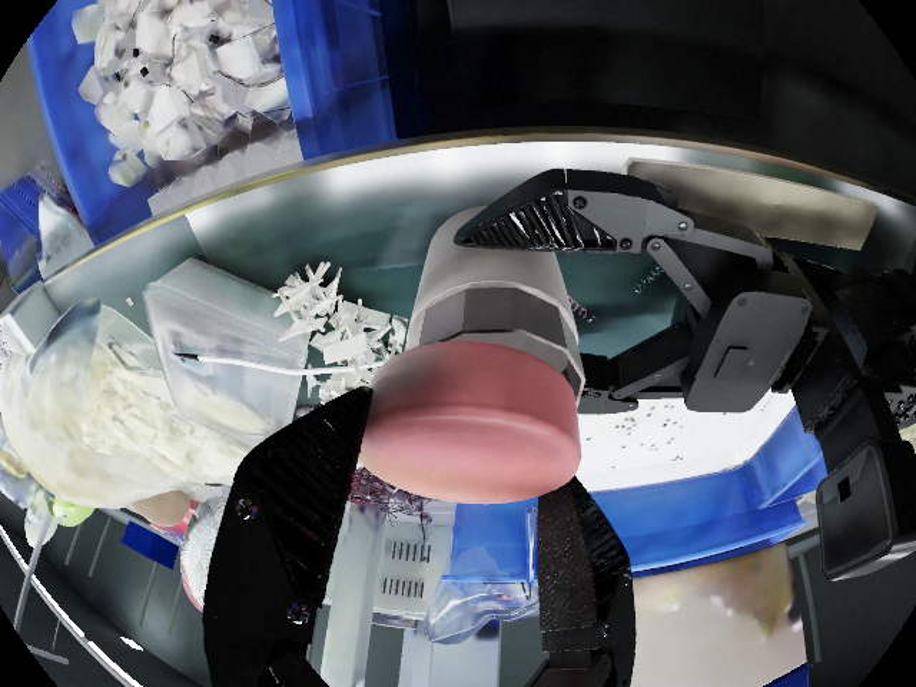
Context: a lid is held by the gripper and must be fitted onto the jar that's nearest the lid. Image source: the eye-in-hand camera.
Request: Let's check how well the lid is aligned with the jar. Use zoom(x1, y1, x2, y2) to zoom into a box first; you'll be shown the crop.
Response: zoom(320, 200, 730, 610)
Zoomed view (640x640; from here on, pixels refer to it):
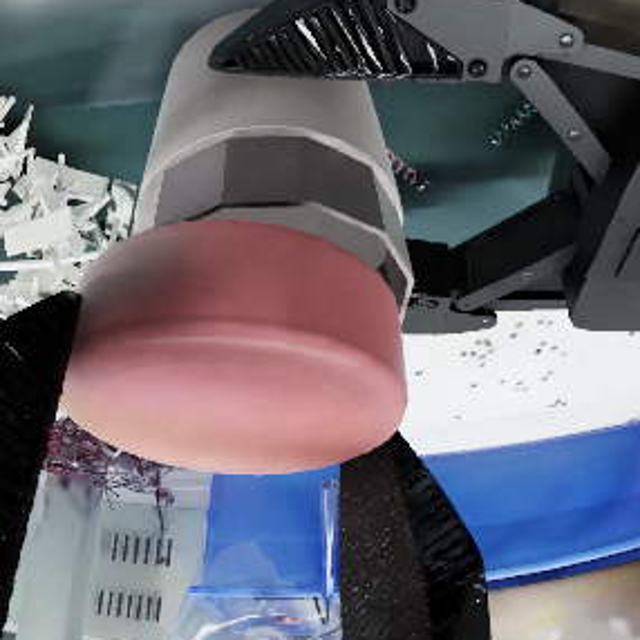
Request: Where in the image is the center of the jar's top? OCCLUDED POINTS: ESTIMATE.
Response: x=269, y=308
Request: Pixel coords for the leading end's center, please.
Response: x=235, y=326
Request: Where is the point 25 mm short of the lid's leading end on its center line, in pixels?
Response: x=227, y=420
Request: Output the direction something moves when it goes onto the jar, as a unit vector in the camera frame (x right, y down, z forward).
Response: [0.06, -0.69, 0.72]
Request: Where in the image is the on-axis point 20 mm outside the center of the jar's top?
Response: x=269, y=376
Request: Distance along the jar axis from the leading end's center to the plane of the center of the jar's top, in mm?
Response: 5 mm
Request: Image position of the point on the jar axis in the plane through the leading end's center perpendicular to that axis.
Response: x=269, y=325
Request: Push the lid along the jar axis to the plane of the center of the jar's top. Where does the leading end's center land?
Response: x=236, y=309
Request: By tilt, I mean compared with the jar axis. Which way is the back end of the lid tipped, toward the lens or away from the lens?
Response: Away from the lens
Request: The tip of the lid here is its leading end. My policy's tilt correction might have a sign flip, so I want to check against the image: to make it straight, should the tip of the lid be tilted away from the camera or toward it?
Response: The tip should be tilted away from the camera.
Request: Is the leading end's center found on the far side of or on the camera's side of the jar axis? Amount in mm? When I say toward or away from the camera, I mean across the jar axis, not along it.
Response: Far side, 1 mm
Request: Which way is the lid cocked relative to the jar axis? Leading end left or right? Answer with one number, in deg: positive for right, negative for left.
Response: +2
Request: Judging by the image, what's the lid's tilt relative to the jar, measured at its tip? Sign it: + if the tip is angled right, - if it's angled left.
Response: 2°
